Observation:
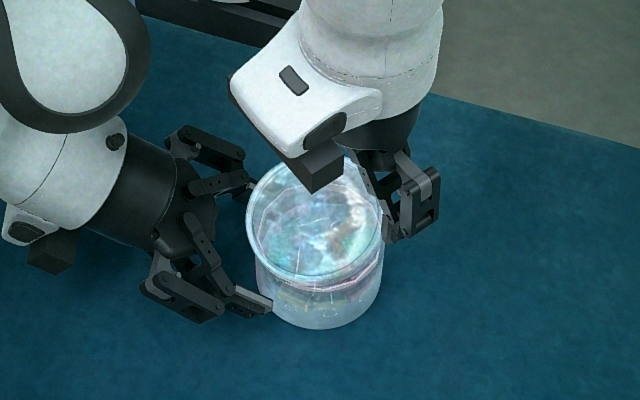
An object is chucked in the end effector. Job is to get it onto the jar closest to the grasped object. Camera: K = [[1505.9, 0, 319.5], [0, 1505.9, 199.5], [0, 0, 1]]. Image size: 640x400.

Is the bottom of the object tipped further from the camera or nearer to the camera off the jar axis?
Further
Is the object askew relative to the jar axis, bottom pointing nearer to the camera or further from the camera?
Further
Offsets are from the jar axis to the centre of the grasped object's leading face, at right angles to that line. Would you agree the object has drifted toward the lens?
Yes
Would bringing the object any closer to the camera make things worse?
Yes
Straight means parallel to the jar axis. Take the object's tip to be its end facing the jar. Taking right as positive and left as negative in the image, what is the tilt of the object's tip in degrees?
8°
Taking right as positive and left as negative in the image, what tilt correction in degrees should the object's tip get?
-8°
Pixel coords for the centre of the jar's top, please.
[319, 234]
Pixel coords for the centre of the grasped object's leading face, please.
[317, 221]
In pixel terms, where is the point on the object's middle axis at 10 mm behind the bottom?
[315, 216]
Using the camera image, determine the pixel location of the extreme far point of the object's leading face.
[317, 158]
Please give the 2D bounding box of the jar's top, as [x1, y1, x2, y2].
[257, 181, 381, 289]
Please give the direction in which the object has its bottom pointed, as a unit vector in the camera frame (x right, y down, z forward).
[0.13, 0.39, 0.91]
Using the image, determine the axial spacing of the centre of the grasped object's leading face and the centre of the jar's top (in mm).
23.6 mm
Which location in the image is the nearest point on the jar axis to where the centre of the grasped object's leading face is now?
[320, 218]
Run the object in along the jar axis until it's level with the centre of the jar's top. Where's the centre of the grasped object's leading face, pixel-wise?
[316, 237]
